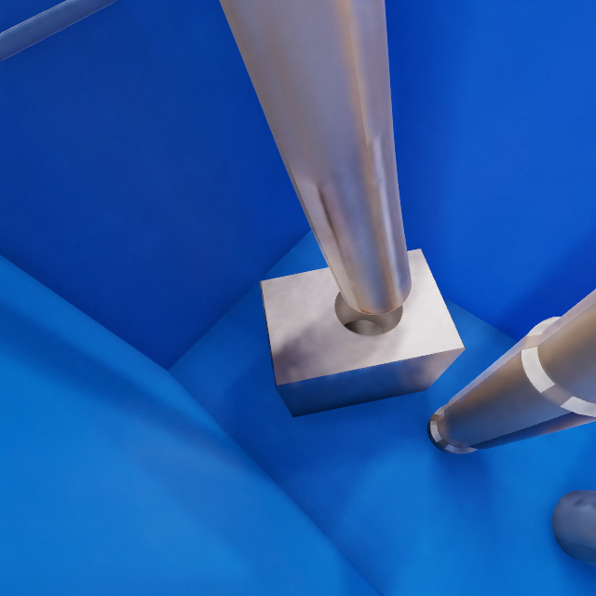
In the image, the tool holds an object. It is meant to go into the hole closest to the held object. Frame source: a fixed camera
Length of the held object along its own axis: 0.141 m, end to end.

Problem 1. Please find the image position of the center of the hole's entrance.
[368, 306]
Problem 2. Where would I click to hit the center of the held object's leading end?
[376, 289]
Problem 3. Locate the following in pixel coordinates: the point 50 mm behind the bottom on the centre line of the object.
[335, 121]
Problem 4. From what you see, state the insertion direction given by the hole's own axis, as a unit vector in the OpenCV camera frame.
[0.09, 0.48, 0.87]
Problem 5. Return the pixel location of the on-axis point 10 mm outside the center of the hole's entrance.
[371, 290]
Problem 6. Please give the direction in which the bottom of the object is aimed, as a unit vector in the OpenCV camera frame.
[0.31, 0.51, 0.80]
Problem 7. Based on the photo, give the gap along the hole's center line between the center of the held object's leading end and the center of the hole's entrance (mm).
11.5 mm
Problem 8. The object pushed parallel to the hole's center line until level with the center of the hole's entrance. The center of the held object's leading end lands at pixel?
[372, 308]
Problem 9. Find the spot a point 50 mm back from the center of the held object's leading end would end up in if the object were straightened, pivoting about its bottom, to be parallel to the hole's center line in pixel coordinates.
[410, 119]
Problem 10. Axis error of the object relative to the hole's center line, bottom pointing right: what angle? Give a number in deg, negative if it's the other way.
13
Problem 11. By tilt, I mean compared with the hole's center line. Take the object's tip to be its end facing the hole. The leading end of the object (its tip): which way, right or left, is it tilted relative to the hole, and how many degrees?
Right, 13°
